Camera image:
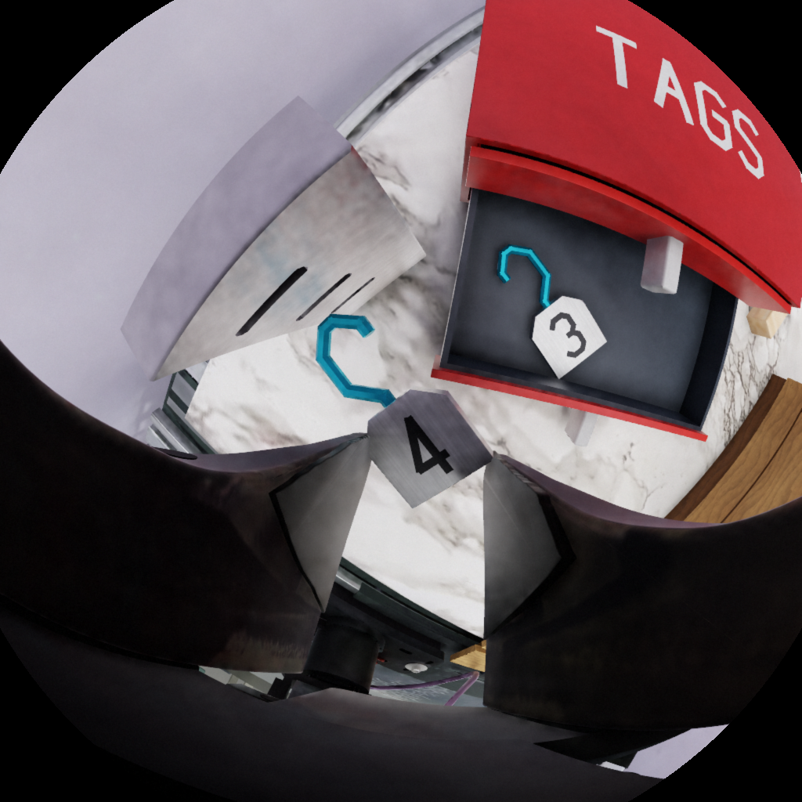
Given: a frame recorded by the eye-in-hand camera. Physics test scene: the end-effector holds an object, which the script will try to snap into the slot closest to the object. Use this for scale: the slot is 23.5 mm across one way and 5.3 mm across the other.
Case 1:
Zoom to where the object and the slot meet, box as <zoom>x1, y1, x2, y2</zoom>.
<zoom>190, 210, 490, 510</zoom>
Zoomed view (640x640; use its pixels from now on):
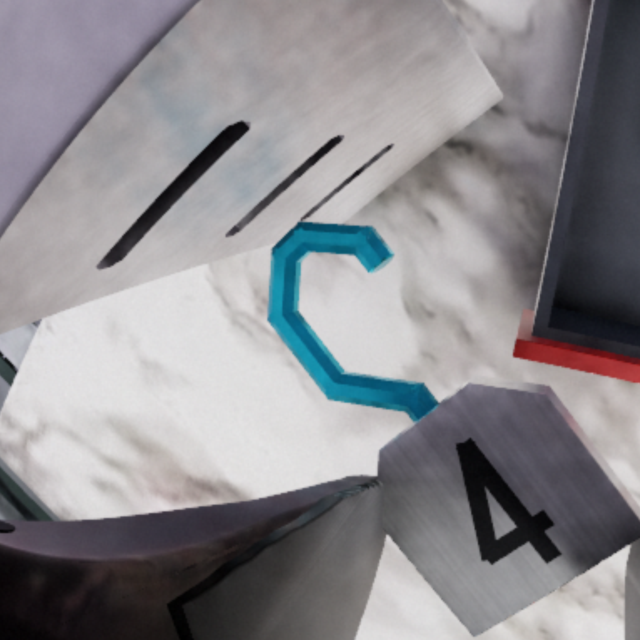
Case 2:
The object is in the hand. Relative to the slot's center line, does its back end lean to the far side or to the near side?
near side
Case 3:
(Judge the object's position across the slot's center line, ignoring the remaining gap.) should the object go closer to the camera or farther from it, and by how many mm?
closer to the camera, 6.8 mm
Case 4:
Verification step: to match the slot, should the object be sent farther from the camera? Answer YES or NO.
NO
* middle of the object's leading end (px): (287, 234)
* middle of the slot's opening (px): (282, 186)
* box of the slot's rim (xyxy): [221, 134, 347, 238]
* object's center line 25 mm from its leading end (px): (384, 359)
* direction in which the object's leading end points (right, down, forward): [-0.62, -0.79, -0.05]
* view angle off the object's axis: 73°
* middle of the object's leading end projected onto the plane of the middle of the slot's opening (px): (268, 210)
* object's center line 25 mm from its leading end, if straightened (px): (384, 359)
